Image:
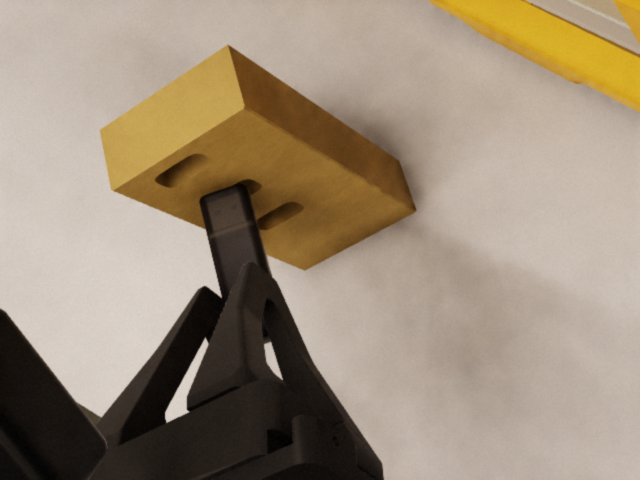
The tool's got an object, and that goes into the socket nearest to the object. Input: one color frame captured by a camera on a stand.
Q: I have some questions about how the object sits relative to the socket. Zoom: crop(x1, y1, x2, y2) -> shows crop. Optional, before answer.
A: crop(160, 140, 300, 280)
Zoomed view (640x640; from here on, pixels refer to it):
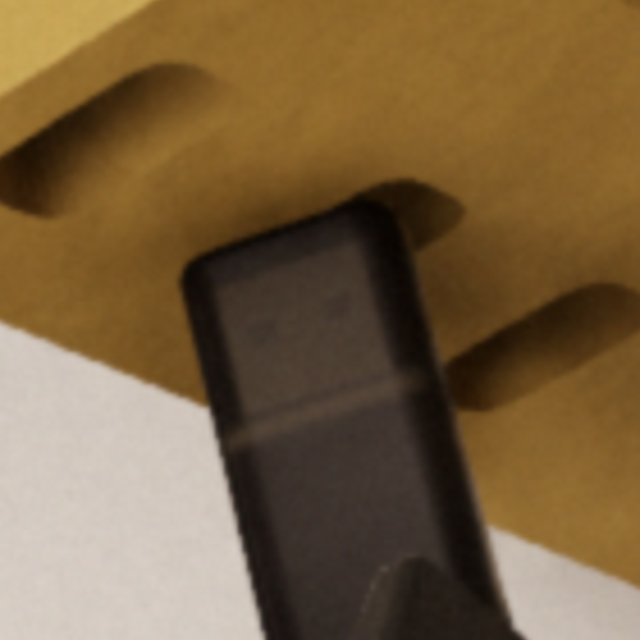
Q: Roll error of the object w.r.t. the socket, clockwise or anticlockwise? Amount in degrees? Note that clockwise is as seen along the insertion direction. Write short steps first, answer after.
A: Across its leading end, its midline runs from [182, 280] to [400, 208]
Matched to the socket, that would run from [202, 296] to [381, 191]
So it's rolled about 22° clockwise
Final answer: 22 deg clockwise
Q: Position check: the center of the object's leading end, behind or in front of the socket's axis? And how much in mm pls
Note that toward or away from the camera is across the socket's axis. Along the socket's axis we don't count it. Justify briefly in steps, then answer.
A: Leading end at [291, 244], socket at [339, 251]
Gap along the axis ≈ 1.3 mm
Pushed straight in, it lands at [287, 230]
Its miss has a component of 32.6 px toward the viewer
Scale that way ≈ 6.28 px/mm
Offset = 32.6 / 6.28 = 5.2 mm
Final answer: 5.2 mm in front
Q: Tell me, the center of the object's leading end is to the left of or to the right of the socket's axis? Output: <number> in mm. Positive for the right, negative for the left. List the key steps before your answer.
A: Leading end at [291, 244], socket at [339, 251]
Gap along the axis ≈ 1.3 mm
Pushed straight in, it lands at [287, 230]
Its miss has a component of 45.2 px to the left
Scale that way ≈ 12.63 px/mm
Offset = 45.2 / 12.63 = 3.6 mm
Final answer: -3.6
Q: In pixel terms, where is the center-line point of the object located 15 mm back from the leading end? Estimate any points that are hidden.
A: [332, 409]
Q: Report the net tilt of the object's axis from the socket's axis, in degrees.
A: 1
